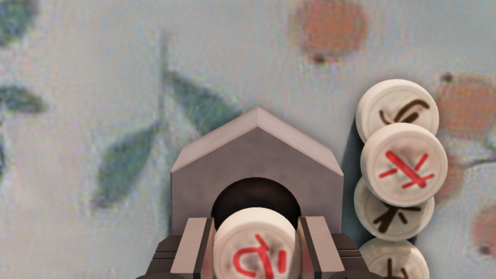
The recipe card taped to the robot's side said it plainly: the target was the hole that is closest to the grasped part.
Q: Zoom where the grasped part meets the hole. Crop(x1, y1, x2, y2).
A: crop(170, 119, 330, 279)
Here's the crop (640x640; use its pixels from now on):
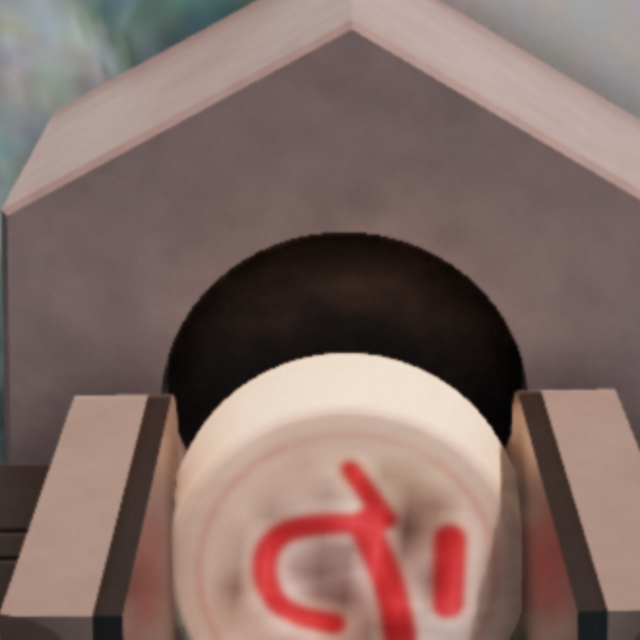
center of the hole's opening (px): (344, 408)
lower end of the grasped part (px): (346, 511)
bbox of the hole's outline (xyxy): [161, 232, 528, 578]
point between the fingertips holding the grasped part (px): (346, 566)
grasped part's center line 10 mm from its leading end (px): (346, 573)
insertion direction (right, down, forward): [0.02, -0.22, 0.97]
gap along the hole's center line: 1 mm
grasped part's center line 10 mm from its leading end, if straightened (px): (345, 572)
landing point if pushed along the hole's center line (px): (346, 503)

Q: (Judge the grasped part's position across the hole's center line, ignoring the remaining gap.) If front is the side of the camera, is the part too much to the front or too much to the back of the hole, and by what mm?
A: Too much to the back, 7 mm.

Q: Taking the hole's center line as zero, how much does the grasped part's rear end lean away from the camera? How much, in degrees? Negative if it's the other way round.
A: 0
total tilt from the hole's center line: 0°
